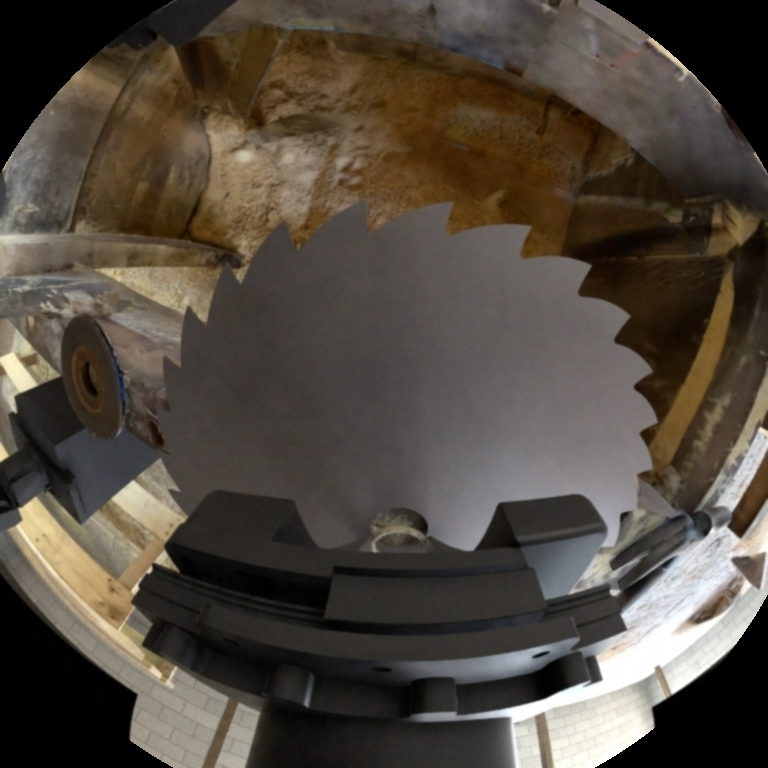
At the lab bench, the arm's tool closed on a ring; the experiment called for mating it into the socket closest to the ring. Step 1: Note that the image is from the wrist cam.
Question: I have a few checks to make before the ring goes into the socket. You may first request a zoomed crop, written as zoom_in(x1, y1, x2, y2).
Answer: zoom_in(330, 480, 450, 600)
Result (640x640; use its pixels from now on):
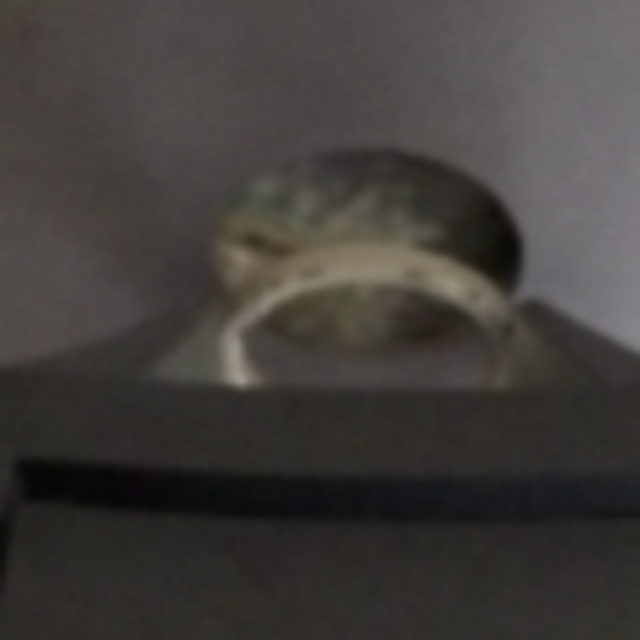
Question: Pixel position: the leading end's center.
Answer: (367, 341)
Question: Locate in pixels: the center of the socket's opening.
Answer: (368, 261)
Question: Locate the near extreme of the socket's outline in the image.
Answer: (375, 147)
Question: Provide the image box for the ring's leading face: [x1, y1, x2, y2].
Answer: [217, 243, 519, 426]
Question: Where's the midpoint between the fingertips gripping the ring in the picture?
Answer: (361, 331)
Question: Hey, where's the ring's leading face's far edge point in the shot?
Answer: (361, 426)
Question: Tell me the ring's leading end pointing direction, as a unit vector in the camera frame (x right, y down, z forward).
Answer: [0.06, -0.35, 0.94]
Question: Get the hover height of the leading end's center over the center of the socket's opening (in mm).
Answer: 3 mm
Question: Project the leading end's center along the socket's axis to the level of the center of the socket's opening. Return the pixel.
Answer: (368, 323)
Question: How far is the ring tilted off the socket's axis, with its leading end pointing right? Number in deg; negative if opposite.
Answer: -1
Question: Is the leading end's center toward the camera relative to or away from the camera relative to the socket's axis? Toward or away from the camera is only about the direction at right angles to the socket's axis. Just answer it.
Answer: Away
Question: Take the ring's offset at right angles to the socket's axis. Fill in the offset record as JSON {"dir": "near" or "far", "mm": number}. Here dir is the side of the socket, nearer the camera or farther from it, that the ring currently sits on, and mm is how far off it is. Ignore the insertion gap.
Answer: {"dir": "far", "mm": 9}
